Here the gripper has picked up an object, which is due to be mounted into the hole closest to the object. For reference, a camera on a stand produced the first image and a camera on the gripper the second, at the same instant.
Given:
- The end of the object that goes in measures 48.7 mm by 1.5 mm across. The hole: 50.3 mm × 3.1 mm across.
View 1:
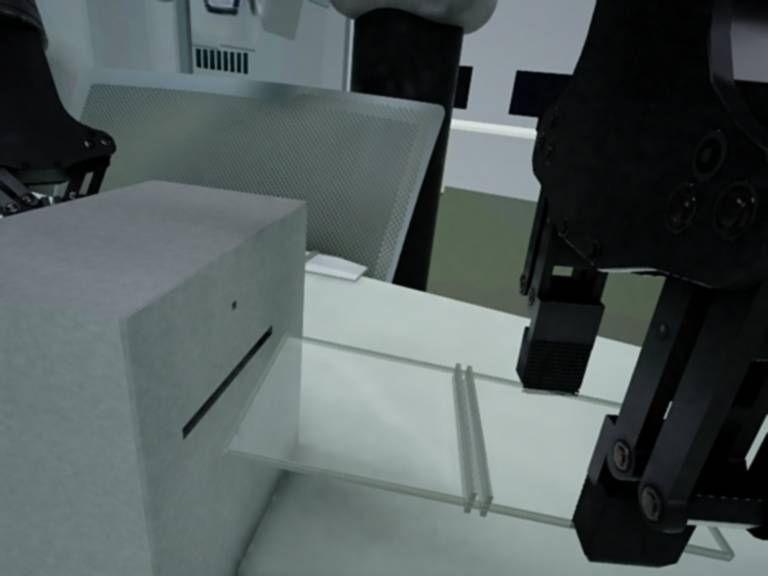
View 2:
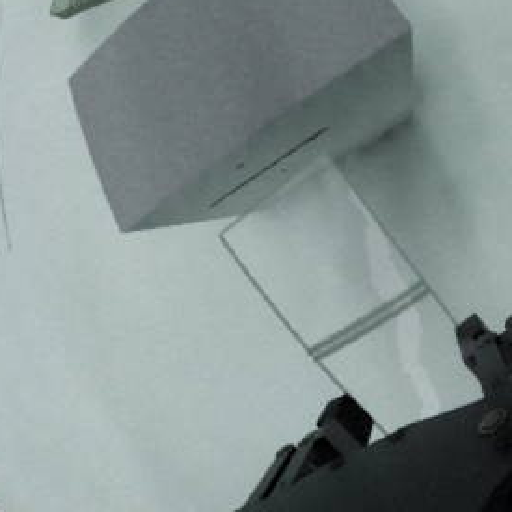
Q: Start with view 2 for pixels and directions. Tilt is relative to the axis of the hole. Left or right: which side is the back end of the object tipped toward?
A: Right
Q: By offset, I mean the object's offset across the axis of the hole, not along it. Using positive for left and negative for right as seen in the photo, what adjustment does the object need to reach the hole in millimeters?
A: -3.6 mm
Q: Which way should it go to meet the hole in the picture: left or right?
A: Right
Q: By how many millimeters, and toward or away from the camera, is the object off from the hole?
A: 0.6 mm away from the camera.
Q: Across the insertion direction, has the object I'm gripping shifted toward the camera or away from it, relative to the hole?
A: It has shifted away from the camera.
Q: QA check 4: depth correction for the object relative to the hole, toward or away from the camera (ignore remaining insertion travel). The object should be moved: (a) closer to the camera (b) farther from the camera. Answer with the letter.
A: a
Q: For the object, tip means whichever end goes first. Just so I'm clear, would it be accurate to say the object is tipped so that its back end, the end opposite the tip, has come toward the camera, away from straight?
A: No
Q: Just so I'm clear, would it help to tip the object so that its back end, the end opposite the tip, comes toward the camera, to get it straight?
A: Yes
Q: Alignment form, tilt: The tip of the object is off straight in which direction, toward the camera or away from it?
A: The tip is off straight by 4° toward the camera.
